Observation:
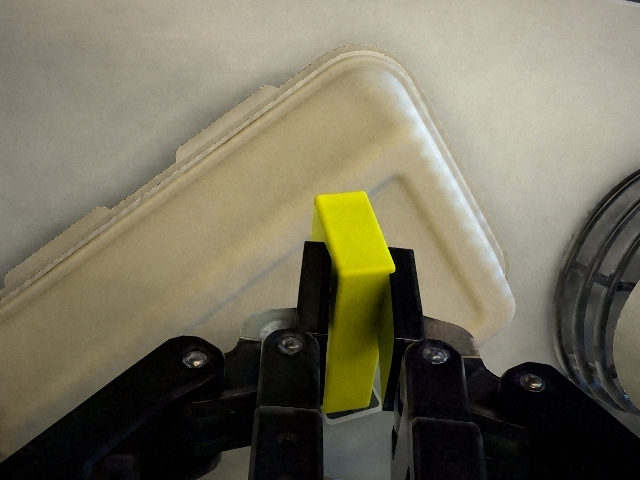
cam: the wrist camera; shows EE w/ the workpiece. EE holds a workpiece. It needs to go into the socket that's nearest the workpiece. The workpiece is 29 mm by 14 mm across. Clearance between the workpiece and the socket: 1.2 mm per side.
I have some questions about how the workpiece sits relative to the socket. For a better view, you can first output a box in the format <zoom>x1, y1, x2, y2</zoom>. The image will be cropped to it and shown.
<zoom>190, 130, 540, 480</zoom>
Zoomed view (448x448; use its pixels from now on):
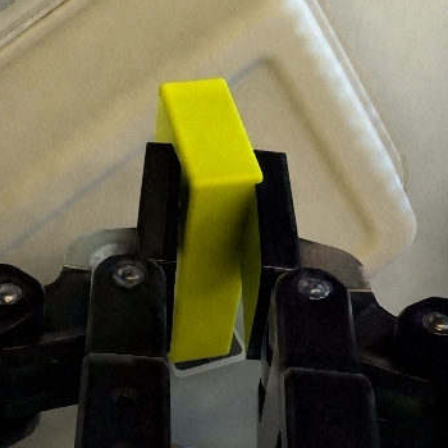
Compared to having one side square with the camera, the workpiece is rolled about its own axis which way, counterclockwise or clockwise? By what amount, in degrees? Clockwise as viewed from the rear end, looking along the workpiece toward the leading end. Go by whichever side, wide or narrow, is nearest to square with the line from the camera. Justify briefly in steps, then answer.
Across its leading end, its midline runs from [155, 312] to [214, 304]
Square to the camera, that would run from [155, 304] to [215, 312]
So it's rolled about 19° counterclockwise
=> counterclockwise, 19°
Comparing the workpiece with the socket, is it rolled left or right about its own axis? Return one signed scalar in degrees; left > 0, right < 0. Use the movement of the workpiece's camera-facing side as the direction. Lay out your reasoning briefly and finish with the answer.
Across its leading end, its midline runs from [155, 312] to [214, 304]
Matched to the socket, that would run from [157, 316] to [212, 301]
So it's rolled about 9° left
=> 9
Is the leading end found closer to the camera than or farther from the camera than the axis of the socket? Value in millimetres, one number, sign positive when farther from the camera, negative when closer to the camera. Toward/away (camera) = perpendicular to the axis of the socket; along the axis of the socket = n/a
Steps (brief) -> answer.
Leading end at [185, 308], socket at [185, 310]
Gap along the axis ≈ 2.3 mm
Pushed straight in, it lands at [184, 315]
Its miss has a component of 5.0 px closer to the camera
Scale that way ≈ 3.32 px/mm
Offset = 5.0 / 3.32 = 1.5 mm
=> -1.5
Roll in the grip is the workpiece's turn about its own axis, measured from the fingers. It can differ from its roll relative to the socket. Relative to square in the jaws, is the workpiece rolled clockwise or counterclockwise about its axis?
counterclockwise
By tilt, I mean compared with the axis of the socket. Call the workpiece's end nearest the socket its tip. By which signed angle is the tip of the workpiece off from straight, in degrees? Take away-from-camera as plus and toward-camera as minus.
+3°
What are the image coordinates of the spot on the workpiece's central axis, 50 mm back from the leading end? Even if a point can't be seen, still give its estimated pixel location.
[205, 157]
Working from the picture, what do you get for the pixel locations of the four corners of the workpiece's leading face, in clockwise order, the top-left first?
[143, 264], [199, 257], [230, 356], [169, 366]
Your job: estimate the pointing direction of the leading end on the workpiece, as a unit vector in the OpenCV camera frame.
[-0.07, 0.72, 0.69]
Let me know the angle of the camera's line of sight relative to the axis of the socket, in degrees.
40°
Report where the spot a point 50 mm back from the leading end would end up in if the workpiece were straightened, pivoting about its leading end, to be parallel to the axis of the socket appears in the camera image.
[205, 147]
